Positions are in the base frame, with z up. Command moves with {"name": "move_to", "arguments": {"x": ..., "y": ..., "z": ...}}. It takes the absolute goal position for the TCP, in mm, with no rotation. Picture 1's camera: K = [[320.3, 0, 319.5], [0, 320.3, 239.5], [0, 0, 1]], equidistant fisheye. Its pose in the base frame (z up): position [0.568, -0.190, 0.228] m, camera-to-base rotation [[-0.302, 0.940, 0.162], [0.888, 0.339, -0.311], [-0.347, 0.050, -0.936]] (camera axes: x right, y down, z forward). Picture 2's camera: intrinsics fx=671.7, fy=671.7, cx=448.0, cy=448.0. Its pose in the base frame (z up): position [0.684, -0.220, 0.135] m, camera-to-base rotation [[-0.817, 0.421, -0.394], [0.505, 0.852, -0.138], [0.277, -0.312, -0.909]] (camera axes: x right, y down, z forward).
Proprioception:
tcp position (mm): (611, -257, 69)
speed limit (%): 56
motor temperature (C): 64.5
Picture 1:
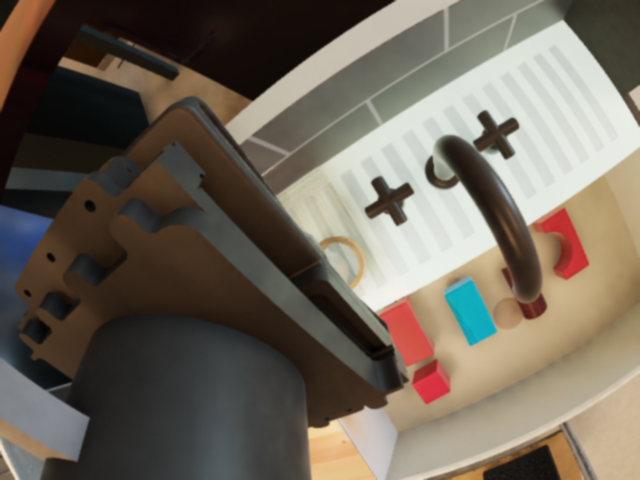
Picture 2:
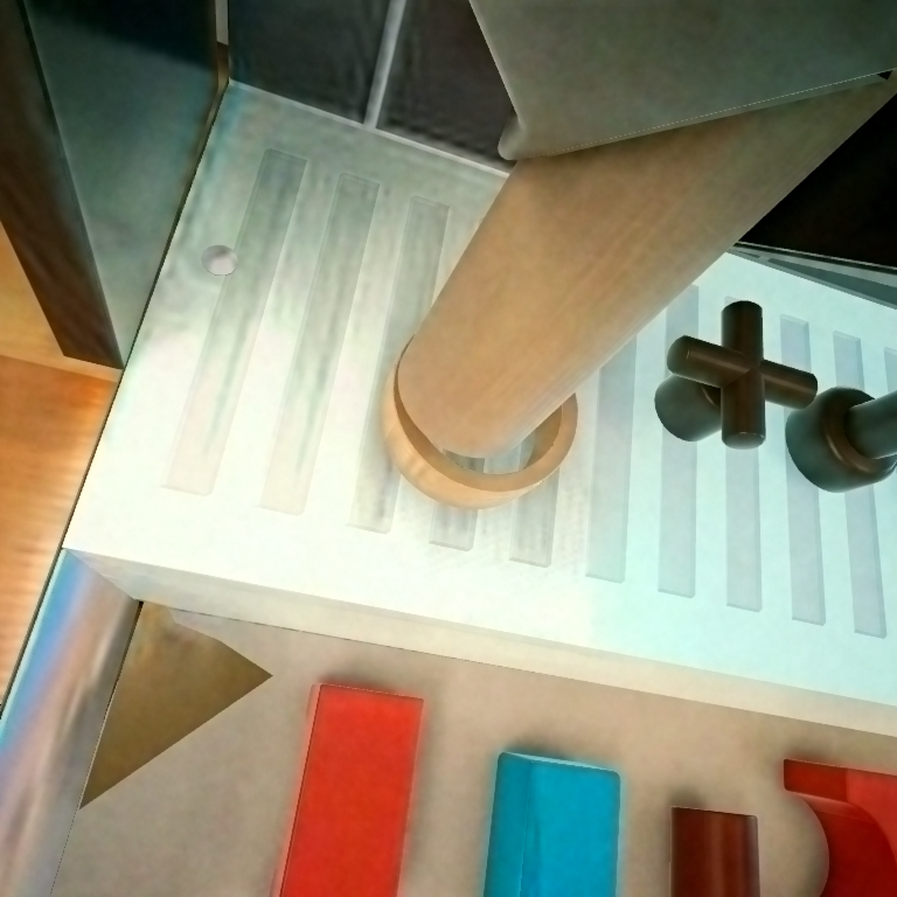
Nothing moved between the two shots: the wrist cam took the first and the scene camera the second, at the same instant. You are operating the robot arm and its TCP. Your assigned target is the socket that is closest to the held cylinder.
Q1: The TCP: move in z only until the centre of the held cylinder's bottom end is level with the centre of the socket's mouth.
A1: {"name": "move_to", "arguments": {"x": 611, "y": -257, "z": 65}}
